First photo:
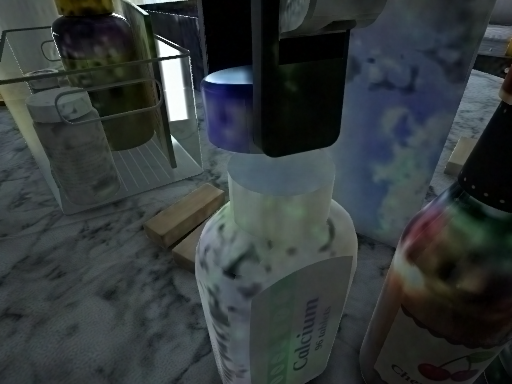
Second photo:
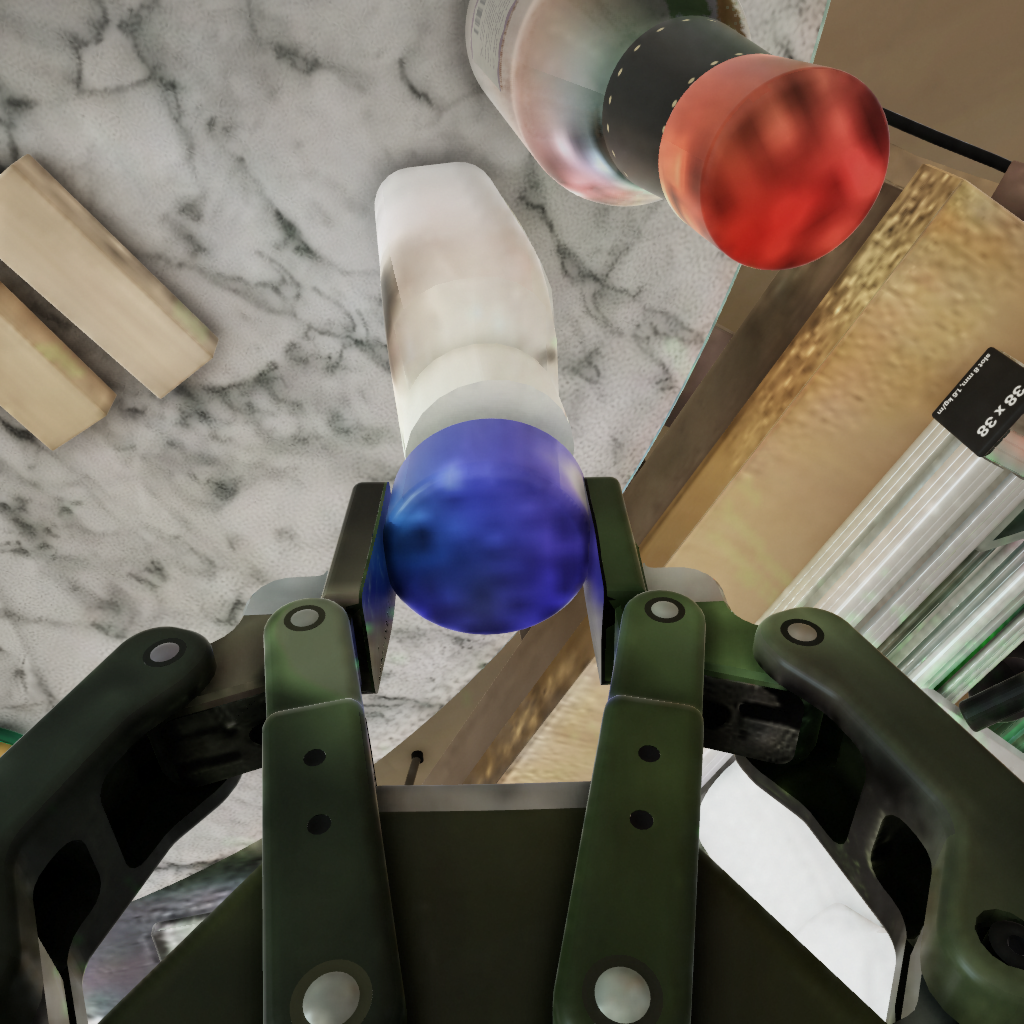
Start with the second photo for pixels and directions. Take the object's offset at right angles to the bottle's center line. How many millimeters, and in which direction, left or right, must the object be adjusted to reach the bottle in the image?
2 mm, right
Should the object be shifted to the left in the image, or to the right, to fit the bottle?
It should be shifted to the right.
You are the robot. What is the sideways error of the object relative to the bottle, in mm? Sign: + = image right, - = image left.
-2 mm
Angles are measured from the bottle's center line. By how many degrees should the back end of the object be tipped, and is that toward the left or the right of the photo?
7.6°, toward the right.
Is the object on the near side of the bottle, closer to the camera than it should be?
No
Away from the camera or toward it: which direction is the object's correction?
Toward the camera.
